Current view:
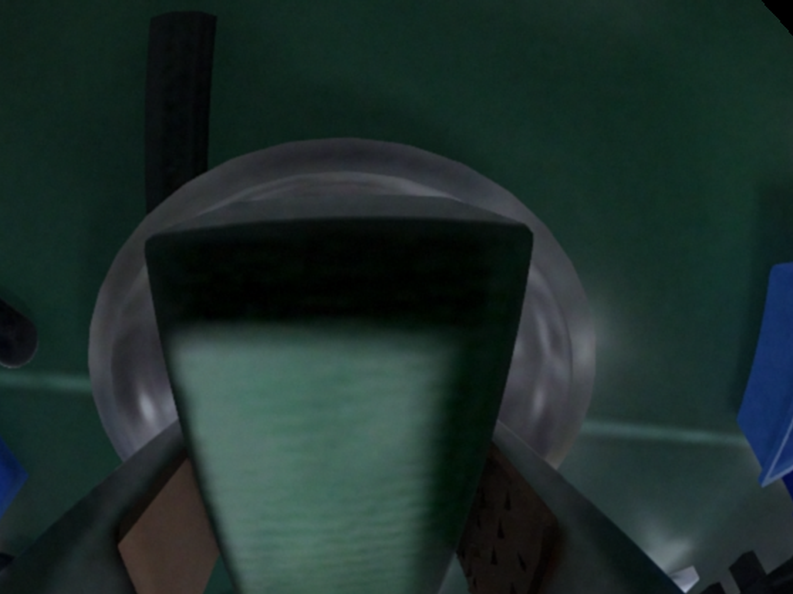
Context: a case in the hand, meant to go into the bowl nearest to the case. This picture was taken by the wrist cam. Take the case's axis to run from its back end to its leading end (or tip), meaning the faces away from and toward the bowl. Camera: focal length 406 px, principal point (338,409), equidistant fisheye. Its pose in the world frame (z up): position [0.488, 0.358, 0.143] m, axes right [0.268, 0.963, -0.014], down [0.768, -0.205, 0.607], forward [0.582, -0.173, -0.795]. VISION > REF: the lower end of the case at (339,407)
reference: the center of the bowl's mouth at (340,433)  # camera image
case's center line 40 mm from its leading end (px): (337,534)
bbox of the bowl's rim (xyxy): [113, 173, 572, 561]
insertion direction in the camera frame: [0.01, -0.61, 0.79]
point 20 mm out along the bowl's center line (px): (340,474)
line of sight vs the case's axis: 33.4°
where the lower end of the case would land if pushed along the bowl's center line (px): (340,352)

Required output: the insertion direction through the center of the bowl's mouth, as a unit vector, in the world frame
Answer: [0.00, 0.00, -1.00]

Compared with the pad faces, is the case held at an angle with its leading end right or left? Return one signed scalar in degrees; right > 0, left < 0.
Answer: -0.1

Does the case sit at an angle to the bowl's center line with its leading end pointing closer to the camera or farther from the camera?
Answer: farther

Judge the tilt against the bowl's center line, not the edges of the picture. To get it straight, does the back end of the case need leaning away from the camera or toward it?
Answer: Away from the camera

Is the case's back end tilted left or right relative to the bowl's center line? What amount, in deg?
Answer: right, 0.3°

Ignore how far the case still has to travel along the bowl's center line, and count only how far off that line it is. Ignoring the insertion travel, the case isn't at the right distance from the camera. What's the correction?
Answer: Move it farther from the camera.

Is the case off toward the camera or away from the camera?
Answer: toward the camera

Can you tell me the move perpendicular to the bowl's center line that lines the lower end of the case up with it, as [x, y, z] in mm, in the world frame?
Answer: [31.6, -8.5, 0.0]

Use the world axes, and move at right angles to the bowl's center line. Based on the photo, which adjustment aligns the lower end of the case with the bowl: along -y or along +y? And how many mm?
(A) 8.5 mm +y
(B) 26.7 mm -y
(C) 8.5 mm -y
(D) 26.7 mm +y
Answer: C

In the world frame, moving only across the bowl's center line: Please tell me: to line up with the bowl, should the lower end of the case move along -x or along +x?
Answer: +x
